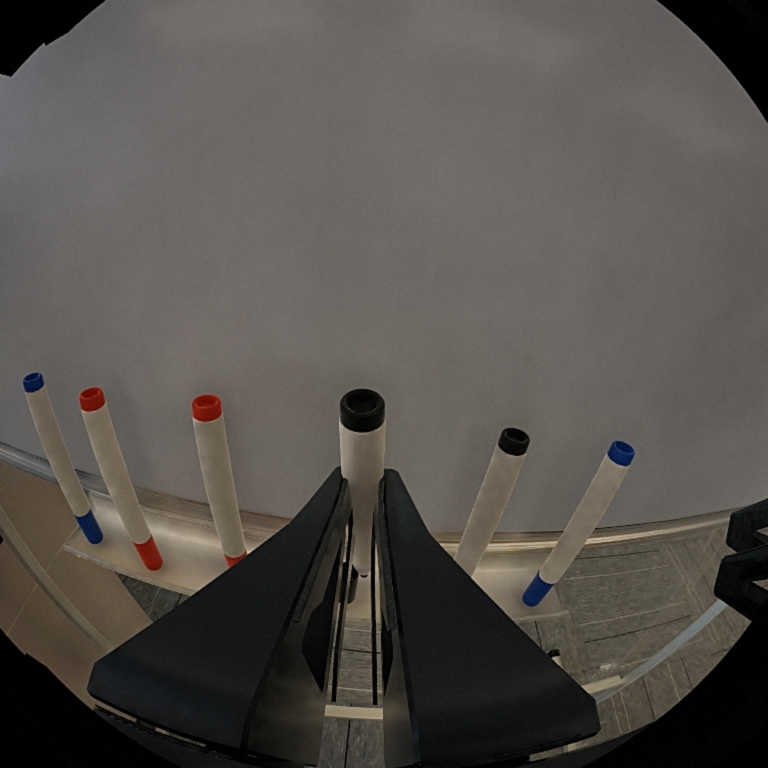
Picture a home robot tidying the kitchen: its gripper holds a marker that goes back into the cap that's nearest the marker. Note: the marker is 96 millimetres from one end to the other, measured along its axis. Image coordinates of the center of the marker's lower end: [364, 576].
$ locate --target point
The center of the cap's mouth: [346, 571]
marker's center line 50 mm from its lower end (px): [363, 515]
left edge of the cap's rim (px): [336, 569]
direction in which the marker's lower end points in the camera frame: [-0.04, 0.80, 0.61]
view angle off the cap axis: 33°
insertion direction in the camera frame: [-0.11, 0.88, 0.46]
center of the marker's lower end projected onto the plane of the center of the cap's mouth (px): [363, 579]
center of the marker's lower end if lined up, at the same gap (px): [346, 568]

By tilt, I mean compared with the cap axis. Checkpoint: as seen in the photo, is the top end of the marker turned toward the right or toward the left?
left

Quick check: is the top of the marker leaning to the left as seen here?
Yes.

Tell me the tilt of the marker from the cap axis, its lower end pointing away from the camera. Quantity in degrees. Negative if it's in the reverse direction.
+10

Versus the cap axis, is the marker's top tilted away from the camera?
no

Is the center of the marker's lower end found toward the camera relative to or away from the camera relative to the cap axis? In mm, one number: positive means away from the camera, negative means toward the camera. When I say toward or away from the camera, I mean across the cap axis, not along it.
-3.1

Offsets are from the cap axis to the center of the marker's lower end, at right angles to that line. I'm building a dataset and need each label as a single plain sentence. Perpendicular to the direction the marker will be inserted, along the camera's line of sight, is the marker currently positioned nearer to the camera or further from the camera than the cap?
It is positioned nearer to the camera.

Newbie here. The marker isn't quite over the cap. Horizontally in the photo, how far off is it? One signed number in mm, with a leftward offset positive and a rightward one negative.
-7.5 mm
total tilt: 11°
